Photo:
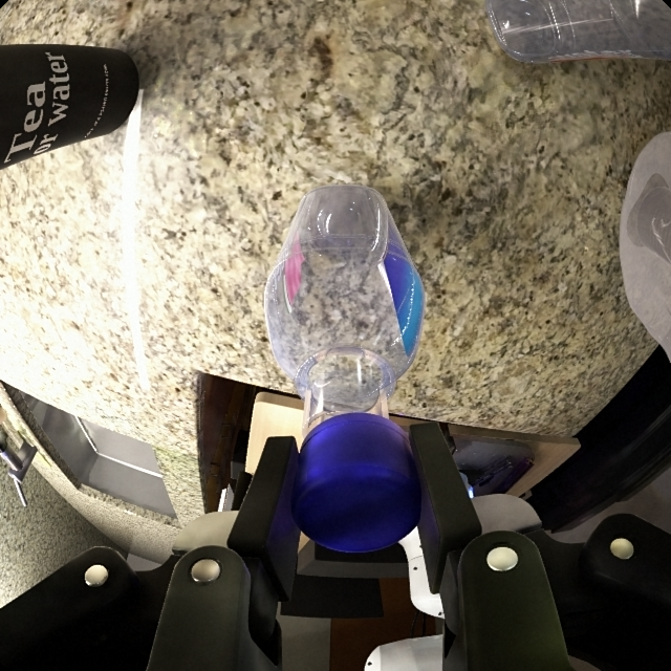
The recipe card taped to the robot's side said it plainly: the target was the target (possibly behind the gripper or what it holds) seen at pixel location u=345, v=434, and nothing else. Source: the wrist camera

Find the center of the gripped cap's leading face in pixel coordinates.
(356, 460)
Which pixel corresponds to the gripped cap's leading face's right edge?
(413, 458)
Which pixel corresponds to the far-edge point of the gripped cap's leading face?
(356, 499)
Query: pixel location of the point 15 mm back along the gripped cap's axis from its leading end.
(357, 499)
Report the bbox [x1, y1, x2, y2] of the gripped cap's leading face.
[299, 412, 413, 499]
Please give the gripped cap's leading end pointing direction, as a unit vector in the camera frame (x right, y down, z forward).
[0.03, -0.28, 0.96]
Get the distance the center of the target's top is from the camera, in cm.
9.3 cm
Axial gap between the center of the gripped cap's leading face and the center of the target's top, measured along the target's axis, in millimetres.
8.5 mm
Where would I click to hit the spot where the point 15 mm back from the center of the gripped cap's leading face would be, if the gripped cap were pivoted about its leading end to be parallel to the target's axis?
(357, 511)
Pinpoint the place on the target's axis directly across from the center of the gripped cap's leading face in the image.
(345, 460)
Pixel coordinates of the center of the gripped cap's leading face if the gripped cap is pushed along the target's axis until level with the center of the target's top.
(356, 434)
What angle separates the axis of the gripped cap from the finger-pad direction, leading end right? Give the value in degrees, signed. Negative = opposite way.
-0.3
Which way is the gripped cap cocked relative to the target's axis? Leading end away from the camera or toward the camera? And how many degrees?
22.3° away
